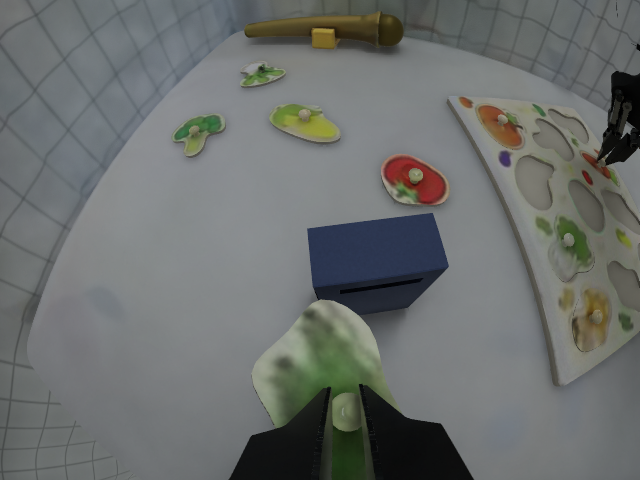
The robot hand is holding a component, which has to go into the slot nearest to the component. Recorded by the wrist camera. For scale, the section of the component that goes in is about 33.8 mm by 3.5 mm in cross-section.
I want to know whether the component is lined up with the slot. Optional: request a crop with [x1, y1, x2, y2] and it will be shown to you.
[110, 100, 490, 480]
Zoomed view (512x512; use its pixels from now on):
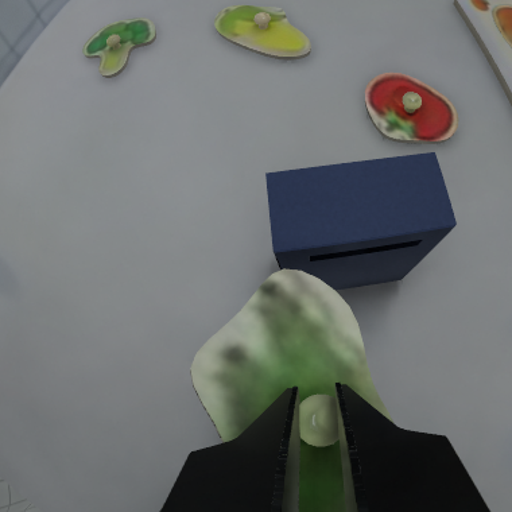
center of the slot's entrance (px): (366, 251)
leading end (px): (290, 272)
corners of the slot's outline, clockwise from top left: (309, 256), (423, 239), (418, 245), (309, 261)
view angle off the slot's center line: 76°
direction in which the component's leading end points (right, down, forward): [-0.09, -0.78, 0.62]
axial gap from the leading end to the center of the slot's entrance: 7.2 mm
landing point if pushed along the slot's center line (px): (287, 246)
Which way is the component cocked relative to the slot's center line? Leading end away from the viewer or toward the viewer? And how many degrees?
12° away
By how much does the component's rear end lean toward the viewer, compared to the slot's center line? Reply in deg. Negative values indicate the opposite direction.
+12
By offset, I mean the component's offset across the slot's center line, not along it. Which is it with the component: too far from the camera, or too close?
Too close to the camera, 18.0 mm.
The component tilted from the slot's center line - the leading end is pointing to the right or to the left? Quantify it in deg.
1° left
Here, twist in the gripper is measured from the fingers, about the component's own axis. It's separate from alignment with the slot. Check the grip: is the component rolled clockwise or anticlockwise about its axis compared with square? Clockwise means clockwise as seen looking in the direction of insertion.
clockwise
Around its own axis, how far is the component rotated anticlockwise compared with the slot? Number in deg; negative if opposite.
-24
